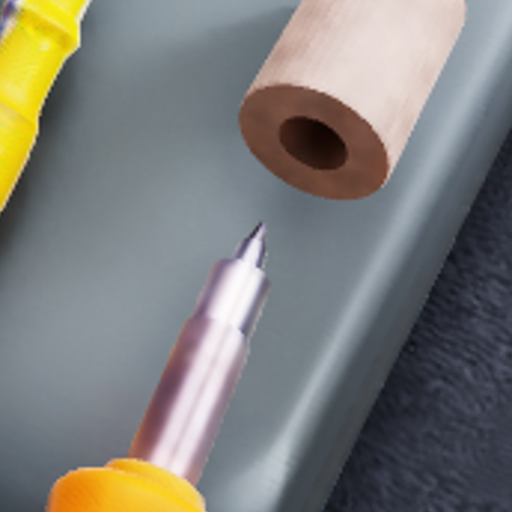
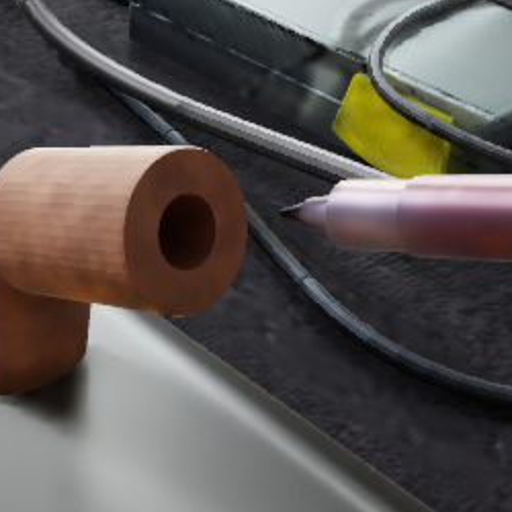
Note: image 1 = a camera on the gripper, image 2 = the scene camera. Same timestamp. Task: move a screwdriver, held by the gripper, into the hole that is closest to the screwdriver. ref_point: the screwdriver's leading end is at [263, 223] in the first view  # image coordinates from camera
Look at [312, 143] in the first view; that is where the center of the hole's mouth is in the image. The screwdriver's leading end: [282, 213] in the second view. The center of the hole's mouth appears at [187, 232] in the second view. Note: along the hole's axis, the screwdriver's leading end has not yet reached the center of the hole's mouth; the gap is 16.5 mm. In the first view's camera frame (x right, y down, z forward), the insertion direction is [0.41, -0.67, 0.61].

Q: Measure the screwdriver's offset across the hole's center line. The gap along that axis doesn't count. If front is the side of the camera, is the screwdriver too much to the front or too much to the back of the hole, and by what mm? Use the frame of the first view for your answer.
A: Too much to the front, 3 mm.

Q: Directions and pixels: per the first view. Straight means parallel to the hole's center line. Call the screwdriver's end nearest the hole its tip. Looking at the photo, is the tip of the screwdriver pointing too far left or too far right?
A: It's pointing too far left.

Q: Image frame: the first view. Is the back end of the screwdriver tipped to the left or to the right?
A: right
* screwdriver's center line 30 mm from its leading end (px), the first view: [172, 445]
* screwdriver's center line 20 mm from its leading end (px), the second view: [456, 217]
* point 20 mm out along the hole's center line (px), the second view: [318, 242]
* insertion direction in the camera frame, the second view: [-0.53, -0.09, 0.84]
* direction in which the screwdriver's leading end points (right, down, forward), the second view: [-0.60, -0.07, 0.79]
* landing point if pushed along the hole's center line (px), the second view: [177, 207]
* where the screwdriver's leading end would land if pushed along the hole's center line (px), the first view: [316, 126]
